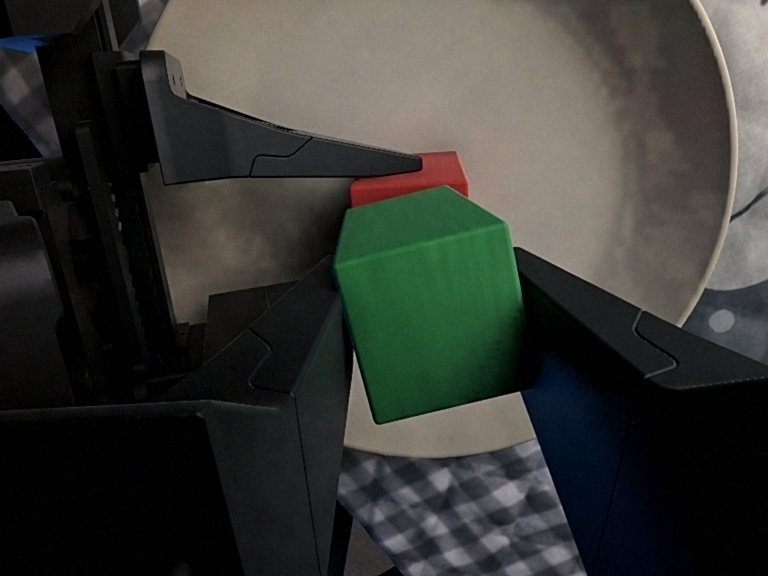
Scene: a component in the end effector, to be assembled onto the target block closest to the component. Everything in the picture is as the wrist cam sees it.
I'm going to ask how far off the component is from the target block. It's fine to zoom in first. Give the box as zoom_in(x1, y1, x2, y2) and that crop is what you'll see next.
zoom_in(190, 100, 570, 480)
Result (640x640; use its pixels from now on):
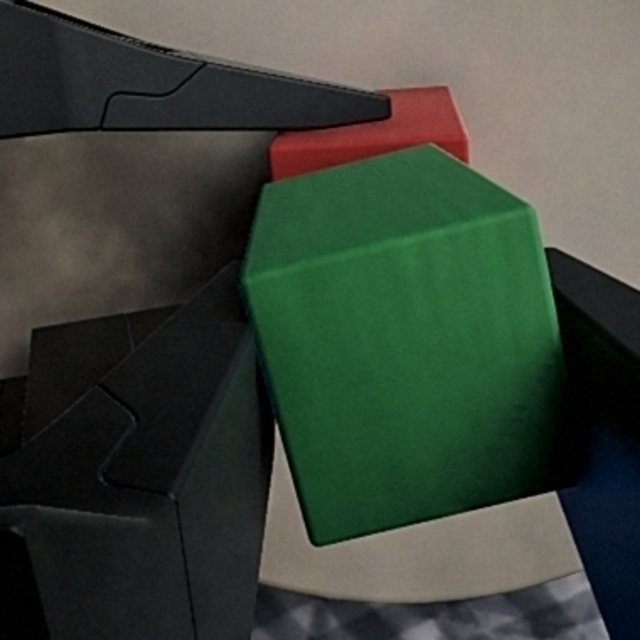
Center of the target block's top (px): x=371, y=239
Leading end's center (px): x=367, y=249
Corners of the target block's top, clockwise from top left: x=264, y=146, x=469, y=134, x=473, y=328, x=282, y=335
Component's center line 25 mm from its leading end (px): x=380, y=284
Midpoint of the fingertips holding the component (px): x=381, y=298
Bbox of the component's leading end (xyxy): [260, 141, 470, 352]
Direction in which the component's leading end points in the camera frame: [-0.03, -0.25, 0.97]
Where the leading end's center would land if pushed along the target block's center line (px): x=368, y=242
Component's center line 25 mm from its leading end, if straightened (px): x=360, y=303
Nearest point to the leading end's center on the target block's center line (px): x=371, y=246

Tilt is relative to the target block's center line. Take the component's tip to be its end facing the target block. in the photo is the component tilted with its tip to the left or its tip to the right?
left

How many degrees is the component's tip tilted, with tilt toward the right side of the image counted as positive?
-6°

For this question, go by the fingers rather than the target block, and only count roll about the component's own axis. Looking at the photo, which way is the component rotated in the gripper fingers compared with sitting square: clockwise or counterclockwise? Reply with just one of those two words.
counterclockwise

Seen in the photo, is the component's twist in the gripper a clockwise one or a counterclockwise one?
It's a counterclockwise twist.

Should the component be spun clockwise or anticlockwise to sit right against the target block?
clockwise

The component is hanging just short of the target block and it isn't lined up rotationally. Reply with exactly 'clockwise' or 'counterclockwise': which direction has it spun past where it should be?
counterclockwise

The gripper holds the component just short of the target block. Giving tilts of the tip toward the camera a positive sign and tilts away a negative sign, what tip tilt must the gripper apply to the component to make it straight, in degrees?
+7°

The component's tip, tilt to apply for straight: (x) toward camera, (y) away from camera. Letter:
x
